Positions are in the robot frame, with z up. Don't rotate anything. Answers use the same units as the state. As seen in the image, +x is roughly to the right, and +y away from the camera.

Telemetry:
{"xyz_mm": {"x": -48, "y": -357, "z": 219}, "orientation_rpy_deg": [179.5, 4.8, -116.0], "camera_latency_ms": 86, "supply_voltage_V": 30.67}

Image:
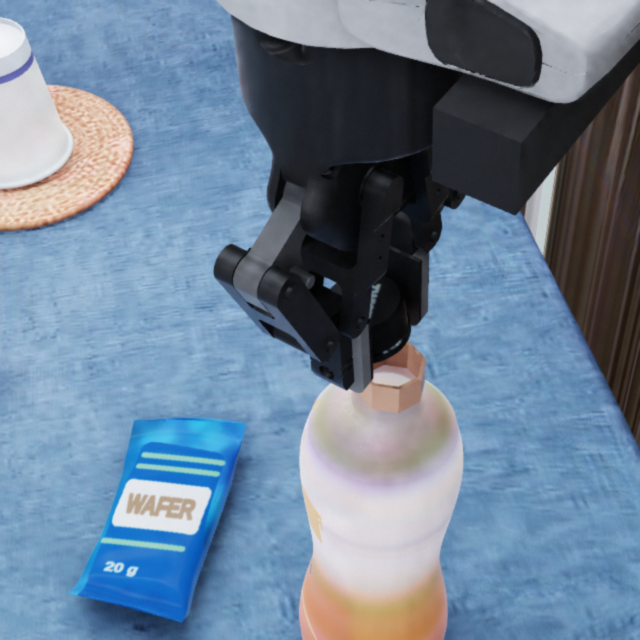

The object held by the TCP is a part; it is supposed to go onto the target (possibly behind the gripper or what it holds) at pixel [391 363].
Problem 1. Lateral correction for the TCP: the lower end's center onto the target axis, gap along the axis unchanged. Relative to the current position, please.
{"x": 9, "y": 4, "z": 0}

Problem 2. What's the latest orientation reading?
[179.5, 4.8, -116.0]

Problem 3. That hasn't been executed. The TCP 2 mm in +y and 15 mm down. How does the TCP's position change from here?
{"x": 0, "y": 2, "z": -15}
